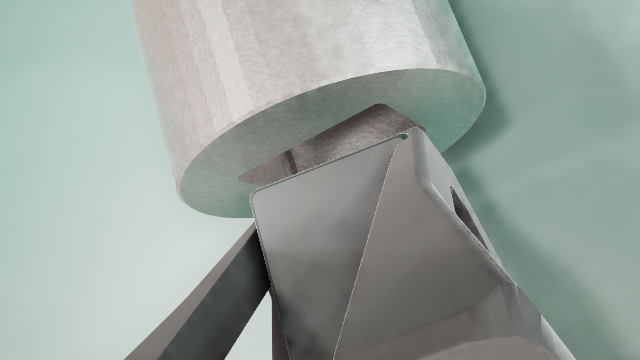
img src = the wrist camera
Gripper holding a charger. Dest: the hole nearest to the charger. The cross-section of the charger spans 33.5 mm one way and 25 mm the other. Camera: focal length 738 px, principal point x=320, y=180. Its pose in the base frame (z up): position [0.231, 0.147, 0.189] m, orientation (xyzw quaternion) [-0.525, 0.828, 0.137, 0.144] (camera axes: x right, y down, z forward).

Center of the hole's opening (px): x=334, y=154
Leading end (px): x=342, y=175
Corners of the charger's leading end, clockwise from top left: x=244, y=190, x=406, y=126, x=432, y=161, x=291, y=214
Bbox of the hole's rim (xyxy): [233, 101, 430, 196]
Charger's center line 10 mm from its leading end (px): x=356, y=221
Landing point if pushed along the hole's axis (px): x=334, y=149
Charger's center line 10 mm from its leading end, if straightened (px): x=358, y=220
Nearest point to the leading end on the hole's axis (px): x=343, y=179
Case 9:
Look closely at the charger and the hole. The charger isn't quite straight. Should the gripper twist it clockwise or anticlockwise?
anticlockwise
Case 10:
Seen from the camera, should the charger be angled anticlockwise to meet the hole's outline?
Yes
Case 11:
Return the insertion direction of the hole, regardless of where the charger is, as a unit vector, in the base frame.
[0.97, 0.00, -0.26]
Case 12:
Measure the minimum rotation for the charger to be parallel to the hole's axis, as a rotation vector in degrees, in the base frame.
[0, 0, 2]
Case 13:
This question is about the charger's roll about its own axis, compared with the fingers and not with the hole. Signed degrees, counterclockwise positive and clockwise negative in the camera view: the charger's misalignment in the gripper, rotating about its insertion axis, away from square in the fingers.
-10°
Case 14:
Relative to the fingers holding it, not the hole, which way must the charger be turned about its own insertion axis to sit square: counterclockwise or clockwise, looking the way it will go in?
Counterclockwise
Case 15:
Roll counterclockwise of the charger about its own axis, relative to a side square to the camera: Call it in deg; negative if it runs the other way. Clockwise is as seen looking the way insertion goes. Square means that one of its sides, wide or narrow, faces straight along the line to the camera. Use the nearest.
13
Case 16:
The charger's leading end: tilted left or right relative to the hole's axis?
Right
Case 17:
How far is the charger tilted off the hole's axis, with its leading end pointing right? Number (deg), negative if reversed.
2
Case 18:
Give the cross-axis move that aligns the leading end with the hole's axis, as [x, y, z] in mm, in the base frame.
[-0.6, 1.1, -2.2]
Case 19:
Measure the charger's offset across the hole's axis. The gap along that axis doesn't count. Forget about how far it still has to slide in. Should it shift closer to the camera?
No
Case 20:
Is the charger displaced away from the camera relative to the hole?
No
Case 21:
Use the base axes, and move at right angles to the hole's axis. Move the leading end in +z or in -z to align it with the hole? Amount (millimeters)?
2.2 mm -z
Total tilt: 2°
